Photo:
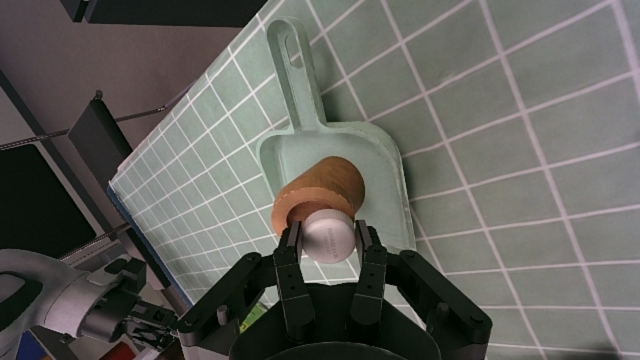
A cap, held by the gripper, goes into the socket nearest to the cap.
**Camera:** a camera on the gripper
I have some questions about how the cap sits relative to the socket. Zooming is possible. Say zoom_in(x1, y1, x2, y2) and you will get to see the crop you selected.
zoom_in(240, 150, 390, 300)
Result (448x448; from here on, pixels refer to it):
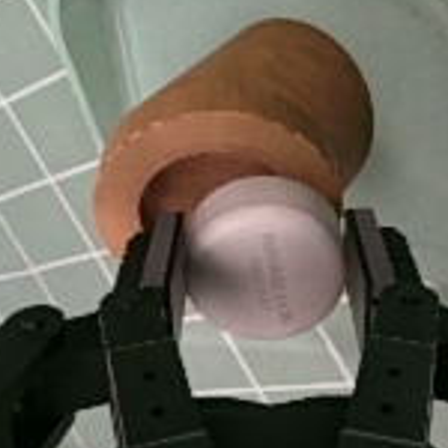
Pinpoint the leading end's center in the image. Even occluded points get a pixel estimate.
[264, 242]
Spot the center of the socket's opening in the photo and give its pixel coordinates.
[217, 215]
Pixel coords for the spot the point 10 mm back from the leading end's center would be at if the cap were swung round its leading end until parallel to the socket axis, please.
[265, 270]
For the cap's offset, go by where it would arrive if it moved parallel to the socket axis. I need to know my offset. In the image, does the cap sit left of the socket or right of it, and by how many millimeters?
Right of it, 12 mm
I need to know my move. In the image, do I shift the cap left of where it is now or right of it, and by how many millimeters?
Left of it, 12 mm
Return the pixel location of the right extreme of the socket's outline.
[297, 214]
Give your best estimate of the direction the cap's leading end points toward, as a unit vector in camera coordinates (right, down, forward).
[0.00, -0.42, 0.91]
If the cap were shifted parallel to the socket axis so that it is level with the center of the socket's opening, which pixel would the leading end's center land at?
[263, 226]
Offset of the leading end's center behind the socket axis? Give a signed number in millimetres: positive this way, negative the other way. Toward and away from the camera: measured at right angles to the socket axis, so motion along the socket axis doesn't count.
4
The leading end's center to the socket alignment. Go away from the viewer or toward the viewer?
toward
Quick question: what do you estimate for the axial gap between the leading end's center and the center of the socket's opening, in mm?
6
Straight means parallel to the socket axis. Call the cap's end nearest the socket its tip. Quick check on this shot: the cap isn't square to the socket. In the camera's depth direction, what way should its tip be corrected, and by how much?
Toward the camera, 8°
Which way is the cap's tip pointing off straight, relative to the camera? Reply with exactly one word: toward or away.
away
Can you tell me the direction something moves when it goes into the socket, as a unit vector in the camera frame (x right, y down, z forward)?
[0.00, -0.55, 0.84]
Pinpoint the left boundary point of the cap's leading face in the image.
[185, 242]
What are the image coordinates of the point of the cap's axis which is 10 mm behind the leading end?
[265, 265]
